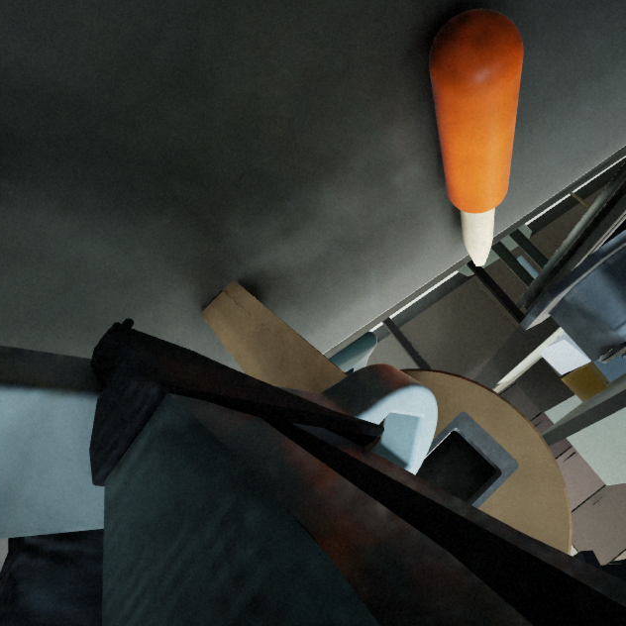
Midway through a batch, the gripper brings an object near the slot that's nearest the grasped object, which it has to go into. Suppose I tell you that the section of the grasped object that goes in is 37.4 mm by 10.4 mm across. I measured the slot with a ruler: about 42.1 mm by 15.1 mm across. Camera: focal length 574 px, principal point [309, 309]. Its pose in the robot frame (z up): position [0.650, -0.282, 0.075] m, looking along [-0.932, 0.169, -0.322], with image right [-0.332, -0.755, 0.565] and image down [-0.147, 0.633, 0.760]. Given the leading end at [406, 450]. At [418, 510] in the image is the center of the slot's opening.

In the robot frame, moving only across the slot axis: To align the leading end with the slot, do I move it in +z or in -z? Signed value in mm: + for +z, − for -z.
+12.6
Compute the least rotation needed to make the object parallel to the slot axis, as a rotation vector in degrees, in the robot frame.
[-2, -15, -21]
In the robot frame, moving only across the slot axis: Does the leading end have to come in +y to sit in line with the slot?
Yes
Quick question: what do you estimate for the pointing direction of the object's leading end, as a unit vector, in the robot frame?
[-0.94, -0.21, 0.25]
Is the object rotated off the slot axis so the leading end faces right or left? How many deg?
26 degrees right
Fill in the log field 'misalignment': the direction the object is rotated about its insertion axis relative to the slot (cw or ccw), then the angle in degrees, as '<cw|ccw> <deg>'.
ccw 13
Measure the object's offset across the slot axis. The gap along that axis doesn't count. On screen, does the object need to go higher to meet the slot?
No
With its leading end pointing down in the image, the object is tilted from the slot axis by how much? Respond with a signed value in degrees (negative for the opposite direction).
0
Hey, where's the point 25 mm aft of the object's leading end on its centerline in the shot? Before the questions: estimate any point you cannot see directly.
[348, 450]
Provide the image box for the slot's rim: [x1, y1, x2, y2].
[334, 426, 503, 599]
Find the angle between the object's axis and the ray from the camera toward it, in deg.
29
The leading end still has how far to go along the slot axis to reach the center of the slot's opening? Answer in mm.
Can't tell exactly from nearly end-on: roughly 0 to 7 mm. A side view would help.
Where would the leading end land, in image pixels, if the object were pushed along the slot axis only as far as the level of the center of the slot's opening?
[407, 450]
